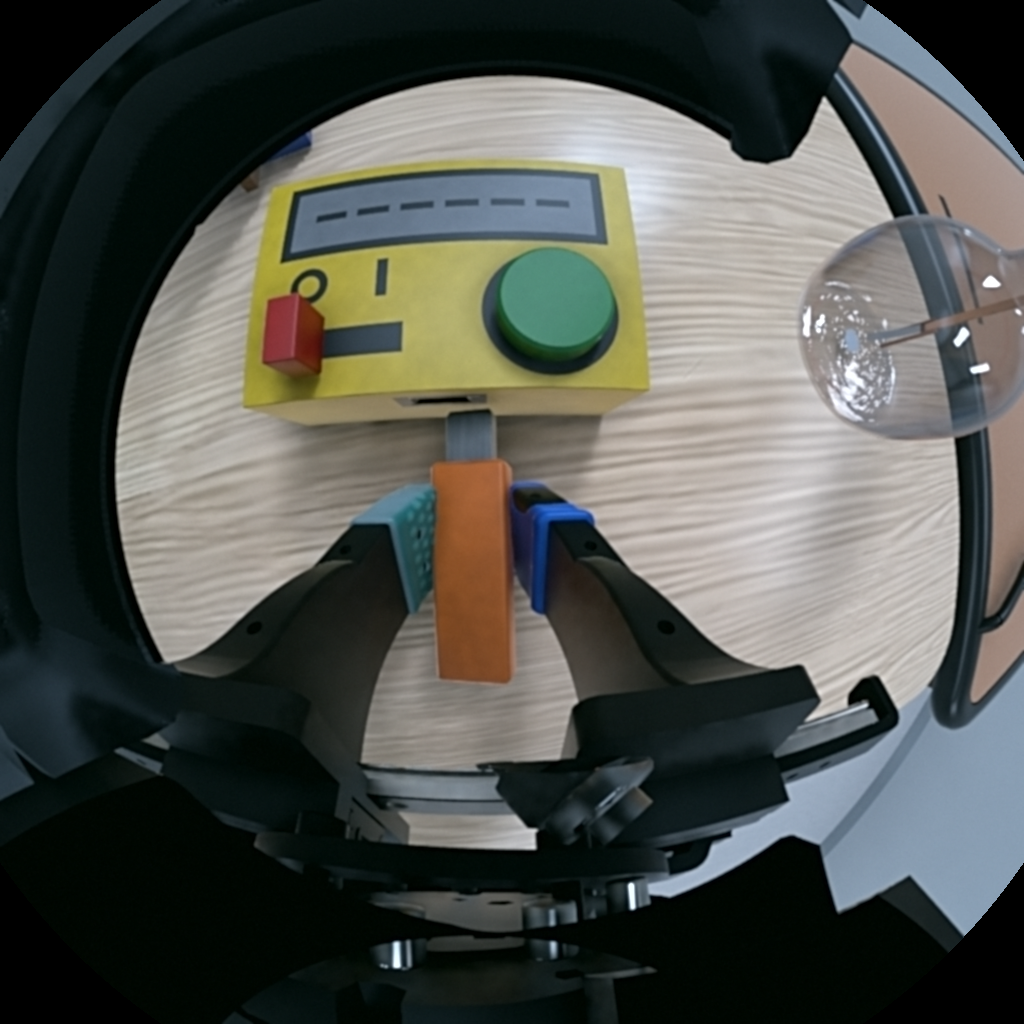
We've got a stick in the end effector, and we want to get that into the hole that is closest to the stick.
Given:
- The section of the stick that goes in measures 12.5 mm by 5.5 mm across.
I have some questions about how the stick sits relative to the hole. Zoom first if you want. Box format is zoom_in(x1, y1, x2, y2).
zoom_in(350, 340, 560, 550)
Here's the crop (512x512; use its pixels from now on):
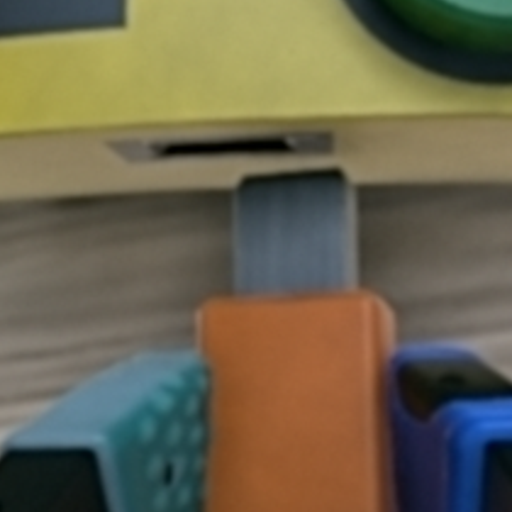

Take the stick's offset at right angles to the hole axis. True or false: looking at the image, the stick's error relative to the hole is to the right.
True

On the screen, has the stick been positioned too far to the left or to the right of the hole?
It has been positioned too far to the right.

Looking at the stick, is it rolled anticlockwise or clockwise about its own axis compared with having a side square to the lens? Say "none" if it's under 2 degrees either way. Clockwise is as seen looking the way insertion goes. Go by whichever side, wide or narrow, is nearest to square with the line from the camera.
anticlockwise

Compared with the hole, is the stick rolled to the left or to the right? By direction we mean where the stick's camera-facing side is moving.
left

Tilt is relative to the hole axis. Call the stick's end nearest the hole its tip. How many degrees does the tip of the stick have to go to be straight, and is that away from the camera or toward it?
7°, toward the camera

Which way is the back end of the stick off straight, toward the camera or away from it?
Toward the camera, by 7°.

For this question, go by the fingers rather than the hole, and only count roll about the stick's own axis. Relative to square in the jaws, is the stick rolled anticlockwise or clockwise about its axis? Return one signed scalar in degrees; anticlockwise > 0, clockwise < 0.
+12
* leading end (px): x=295, y=174
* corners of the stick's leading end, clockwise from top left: x=233, y=173, x=344, y=162, x=356, y=176, x=249, y=185
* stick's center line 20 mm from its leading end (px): x=296, y=354
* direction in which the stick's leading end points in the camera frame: [-0.02, -1.00, 0.04]
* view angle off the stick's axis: 74 degrees
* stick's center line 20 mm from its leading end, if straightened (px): x=299, y=355
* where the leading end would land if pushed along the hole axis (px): x=294, y=148
